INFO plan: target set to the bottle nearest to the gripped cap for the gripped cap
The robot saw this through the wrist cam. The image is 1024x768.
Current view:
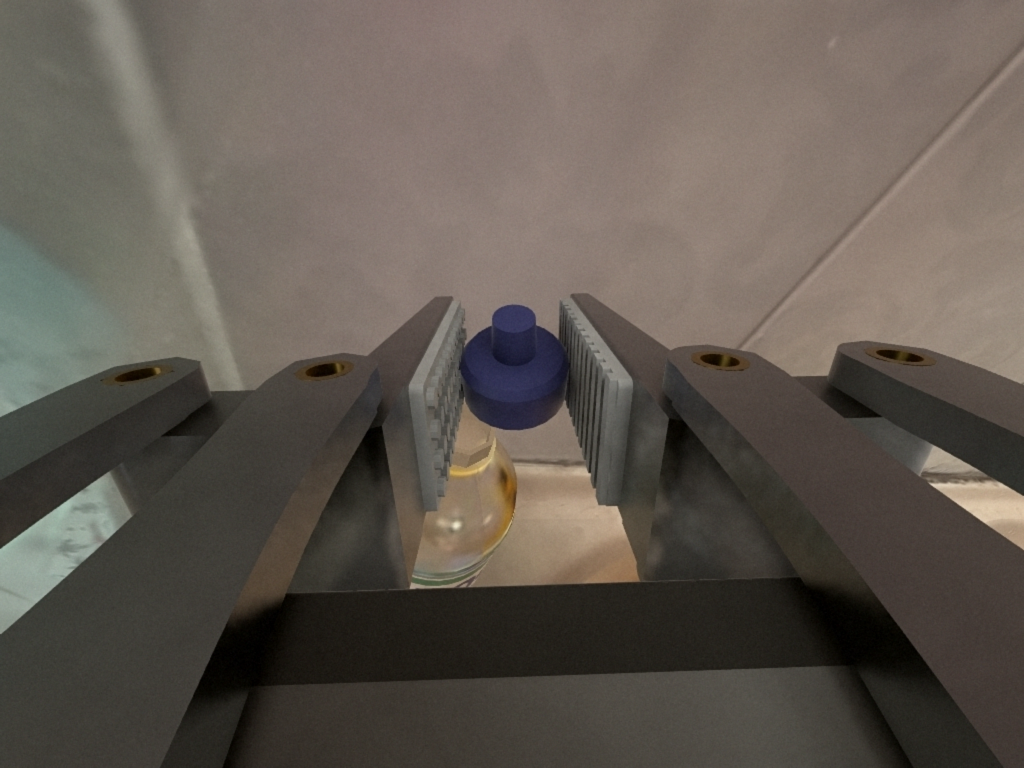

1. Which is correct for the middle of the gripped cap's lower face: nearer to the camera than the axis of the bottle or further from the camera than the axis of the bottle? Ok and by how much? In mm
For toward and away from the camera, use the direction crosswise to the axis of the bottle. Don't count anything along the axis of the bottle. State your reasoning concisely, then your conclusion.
Bottom at (514, 388), bottle at (464, 425)
Gap along the axis ≈ 22.8 mm
Pushed straight on, it lands at (494, 439)
Its miss has a component of 4.1 px nearer to the camera
Scale that way ≈ 2.84 px/mm
Offset = 4.1 / 2.84 = 1.4 mm
So: nearer, 1.4 mm
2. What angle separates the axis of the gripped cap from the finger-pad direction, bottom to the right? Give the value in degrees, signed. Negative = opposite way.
0
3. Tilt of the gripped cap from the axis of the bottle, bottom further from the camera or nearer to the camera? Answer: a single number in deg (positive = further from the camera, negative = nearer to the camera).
4
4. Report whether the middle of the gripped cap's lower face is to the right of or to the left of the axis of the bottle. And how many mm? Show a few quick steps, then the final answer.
Bottom at (514, 388), bottle at (464, 425)
Gap along the axis ≈ 22.8 mm
Pushed straight on, it lands at (494, 439)
Its miss has a component of 32.8 px to the right
Scale that way ≈ 3.49 px/mm
Offset = 32.8 / 3.49 = 9.4 mm
So: right, 9.4 mm
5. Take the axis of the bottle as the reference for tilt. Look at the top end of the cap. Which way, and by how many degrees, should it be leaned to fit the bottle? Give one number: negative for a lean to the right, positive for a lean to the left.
-15°
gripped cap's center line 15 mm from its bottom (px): (514, 343)
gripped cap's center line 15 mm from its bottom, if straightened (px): (532, 344)
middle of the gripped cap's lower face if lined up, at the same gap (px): (479, 372)
